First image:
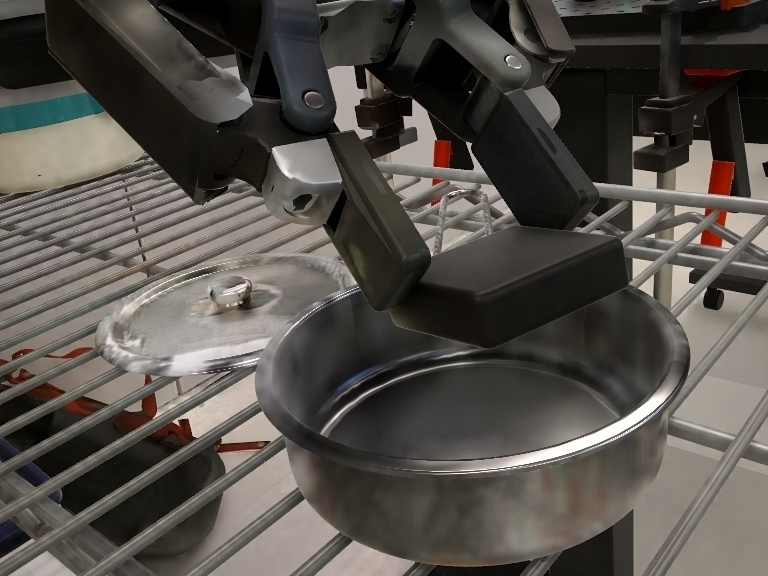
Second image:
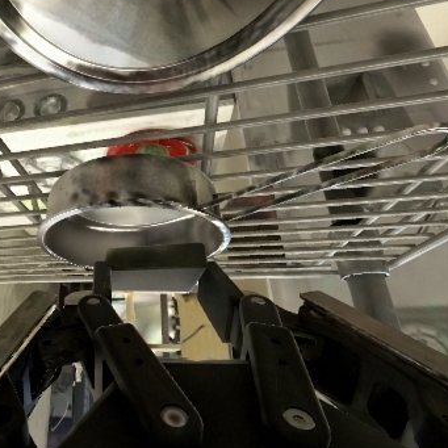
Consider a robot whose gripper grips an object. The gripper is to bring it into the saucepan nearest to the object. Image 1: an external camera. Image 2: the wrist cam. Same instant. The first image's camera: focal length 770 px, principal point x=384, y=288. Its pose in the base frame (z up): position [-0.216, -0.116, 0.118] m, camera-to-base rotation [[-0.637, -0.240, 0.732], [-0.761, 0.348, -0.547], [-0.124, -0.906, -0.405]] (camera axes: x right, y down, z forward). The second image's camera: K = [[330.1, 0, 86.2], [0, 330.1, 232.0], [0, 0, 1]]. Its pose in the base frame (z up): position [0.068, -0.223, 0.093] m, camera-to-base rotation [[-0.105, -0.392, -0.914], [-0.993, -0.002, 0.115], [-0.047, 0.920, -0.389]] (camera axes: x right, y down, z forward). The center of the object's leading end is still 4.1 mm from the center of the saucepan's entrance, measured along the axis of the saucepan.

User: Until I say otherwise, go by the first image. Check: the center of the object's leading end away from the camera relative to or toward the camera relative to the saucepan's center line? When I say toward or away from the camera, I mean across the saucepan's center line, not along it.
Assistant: Away

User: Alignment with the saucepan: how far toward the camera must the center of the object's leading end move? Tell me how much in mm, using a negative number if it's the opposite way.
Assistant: 6

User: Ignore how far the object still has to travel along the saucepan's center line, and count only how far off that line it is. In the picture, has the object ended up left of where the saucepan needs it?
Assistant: No

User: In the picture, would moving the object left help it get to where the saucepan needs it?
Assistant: Yes

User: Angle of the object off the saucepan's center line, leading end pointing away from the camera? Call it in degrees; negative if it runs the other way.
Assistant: -6
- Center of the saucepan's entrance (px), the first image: x=463, y=339
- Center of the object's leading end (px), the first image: x=511, y=309
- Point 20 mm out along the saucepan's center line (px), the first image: x=456, y=261
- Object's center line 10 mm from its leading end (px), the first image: x=507, y=269
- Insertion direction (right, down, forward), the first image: [0.12, 0.91, 0.40]
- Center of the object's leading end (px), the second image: x=153, y=256
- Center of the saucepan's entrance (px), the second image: x=130, y=246
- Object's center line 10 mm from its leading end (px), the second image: x=155, y=274
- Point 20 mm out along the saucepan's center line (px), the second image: x=130, y=283
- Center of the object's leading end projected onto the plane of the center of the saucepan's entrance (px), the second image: x=153, y=249
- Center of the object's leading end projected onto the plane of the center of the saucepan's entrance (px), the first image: x=512, y=324

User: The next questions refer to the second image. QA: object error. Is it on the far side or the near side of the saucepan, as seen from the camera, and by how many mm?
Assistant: Far side, 5 mm

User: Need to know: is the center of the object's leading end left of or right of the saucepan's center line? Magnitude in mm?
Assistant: Right, 12 mm

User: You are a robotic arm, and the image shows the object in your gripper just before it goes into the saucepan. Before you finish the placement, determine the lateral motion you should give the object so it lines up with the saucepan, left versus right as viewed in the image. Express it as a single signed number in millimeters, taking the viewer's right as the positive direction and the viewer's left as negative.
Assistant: -12 mm
